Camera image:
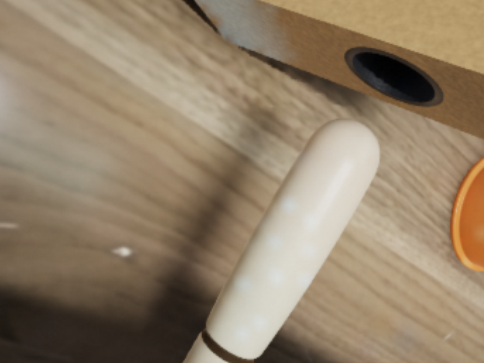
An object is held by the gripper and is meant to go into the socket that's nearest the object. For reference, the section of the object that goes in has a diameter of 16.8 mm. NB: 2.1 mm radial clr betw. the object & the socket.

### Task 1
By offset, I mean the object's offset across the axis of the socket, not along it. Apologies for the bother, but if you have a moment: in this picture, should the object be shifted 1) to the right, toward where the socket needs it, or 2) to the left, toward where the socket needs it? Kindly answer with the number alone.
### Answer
1
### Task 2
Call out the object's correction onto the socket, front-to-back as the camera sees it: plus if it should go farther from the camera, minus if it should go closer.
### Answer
+6 mm
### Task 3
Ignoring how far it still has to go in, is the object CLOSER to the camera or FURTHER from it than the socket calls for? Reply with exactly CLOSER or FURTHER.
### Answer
CLOSER
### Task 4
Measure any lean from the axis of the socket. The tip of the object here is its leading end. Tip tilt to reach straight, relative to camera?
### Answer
8° away from the camera.
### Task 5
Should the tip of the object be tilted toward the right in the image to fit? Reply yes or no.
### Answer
no
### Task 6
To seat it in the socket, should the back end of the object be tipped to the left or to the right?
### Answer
right
